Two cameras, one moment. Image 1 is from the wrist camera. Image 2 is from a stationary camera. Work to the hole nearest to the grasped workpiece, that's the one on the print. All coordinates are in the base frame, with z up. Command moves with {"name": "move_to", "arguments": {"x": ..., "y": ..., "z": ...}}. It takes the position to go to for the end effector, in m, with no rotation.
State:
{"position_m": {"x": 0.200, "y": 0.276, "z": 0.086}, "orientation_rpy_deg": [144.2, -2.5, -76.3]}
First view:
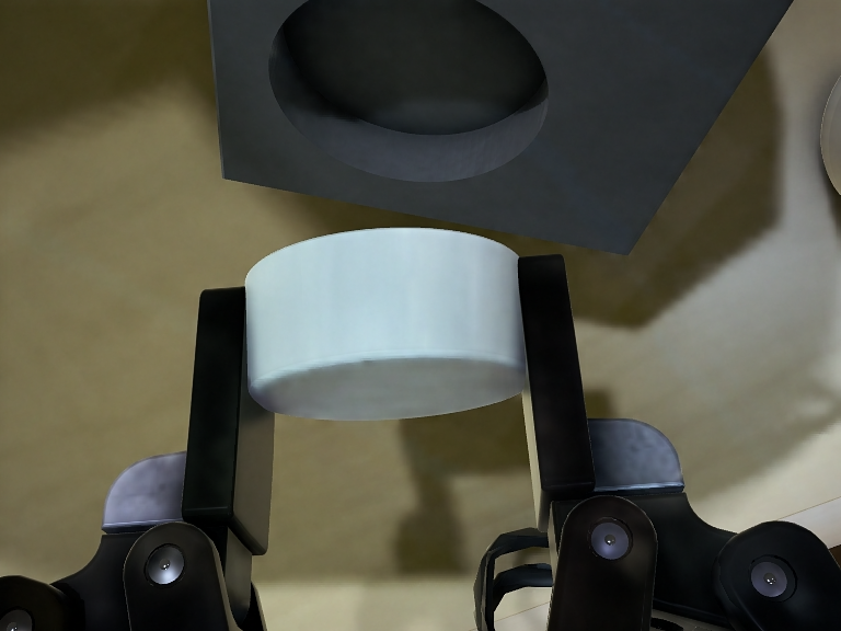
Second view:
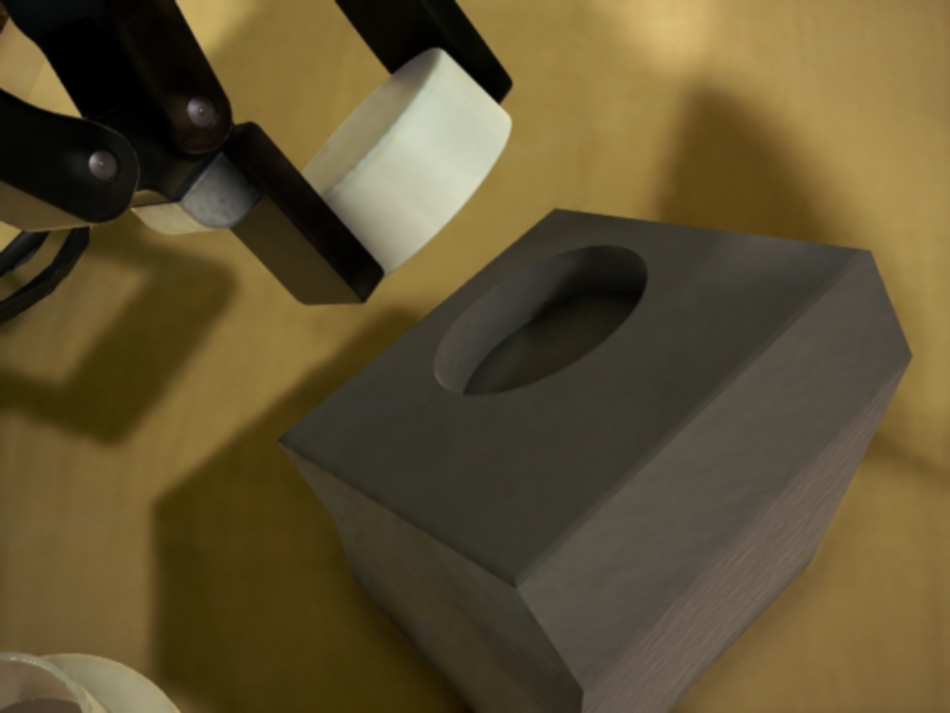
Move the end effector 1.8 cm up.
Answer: {"name": "move_to", "arguments": {"x": 0.200, "y": 0.276, "z": 0.104}}
